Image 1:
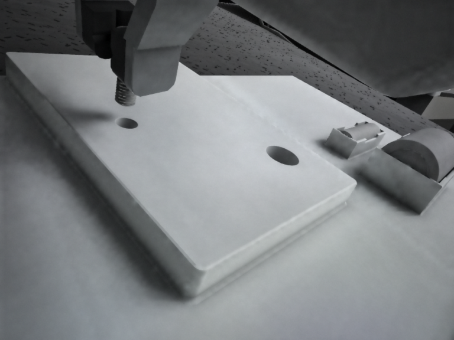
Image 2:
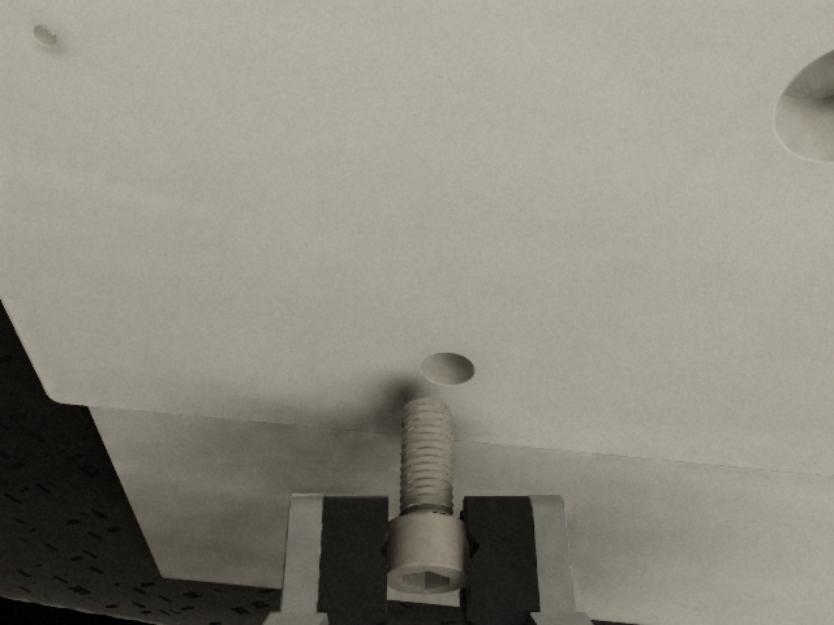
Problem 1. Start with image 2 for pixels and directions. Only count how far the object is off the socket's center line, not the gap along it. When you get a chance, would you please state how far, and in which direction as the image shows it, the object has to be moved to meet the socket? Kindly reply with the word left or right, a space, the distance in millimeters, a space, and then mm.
right 2.9 mm
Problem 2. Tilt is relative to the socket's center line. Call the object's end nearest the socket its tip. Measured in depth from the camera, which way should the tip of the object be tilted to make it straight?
Away from the camera
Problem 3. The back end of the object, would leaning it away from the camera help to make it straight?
No
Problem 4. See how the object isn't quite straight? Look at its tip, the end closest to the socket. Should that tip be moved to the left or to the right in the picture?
Right
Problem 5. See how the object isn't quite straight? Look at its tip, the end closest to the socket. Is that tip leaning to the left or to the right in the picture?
Left
